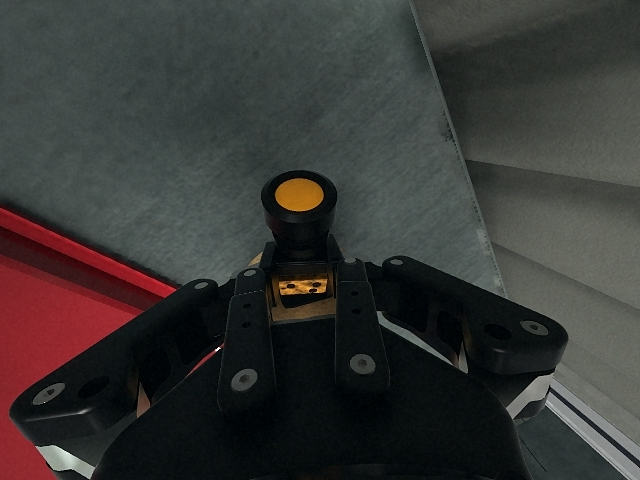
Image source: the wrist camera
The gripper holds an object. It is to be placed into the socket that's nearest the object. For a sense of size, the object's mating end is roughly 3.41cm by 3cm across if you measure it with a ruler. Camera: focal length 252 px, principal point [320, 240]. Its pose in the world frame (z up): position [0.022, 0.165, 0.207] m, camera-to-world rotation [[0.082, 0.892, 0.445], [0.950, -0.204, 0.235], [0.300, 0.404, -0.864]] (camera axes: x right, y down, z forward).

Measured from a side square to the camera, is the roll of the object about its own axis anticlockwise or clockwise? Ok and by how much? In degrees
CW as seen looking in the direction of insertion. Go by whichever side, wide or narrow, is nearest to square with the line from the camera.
1° anticlockwise
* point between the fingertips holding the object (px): [301, 253]
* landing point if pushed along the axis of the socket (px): [303, 285]
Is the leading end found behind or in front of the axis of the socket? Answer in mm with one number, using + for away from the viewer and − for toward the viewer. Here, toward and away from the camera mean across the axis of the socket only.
-5.2
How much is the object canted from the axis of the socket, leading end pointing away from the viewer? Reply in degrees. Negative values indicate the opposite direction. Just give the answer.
13
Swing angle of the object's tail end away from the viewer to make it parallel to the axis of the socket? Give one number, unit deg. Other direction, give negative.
13
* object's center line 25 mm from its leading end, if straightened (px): [300, 242]
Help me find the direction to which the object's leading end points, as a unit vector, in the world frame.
[0.88, 0.03, -0.47]
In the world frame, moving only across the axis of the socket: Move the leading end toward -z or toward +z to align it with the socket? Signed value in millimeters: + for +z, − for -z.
-4.9
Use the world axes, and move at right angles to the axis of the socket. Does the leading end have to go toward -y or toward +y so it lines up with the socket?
+y
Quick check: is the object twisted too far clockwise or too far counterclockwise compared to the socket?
clockwise
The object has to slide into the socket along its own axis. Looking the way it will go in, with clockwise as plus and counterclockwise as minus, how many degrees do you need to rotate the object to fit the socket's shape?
-13°
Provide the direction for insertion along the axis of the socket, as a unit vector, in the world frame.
[0.96, 0.00, -0.27]
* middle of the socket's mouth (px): [303, 279]
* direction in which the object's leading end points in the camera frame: [-0.04, 0.59, 0.81]
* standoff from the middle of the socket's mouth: 14.9 mm
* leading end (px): [302, 270]
